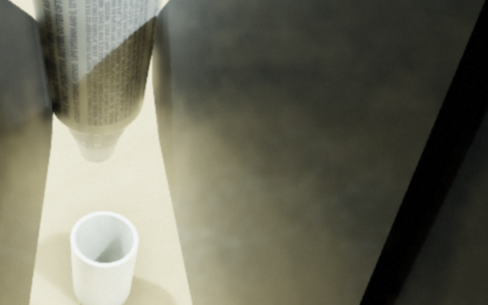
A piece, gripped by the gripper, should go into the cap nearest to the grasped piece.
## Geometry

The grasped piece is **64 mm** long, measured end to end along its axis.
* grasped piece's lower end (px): (96,148)
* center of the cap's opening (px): (104,238)
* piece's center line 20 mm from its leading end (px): (97,80)
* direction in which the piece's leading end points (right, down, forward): [-0.01, 0.61, 0.79]
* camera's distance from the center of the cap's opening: 14.5 cm
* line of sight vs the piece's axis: 33°
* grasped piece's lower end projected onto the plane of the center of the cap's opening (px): (91,248)
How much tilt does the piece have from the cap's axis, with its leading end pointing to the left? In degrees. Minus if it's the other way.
-1
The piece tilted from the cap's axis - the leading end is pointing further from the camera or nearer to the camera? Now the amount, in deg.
12° further
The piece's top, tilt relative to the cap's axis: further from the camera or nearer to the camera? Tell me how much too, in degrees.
12° nearer
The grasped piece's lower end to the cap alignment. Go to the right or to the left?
right
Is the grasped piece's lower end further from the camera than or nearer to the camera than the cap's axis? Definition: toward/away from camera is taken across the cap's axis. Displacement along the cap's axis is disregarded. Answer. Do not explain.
nearer
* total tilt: 12°
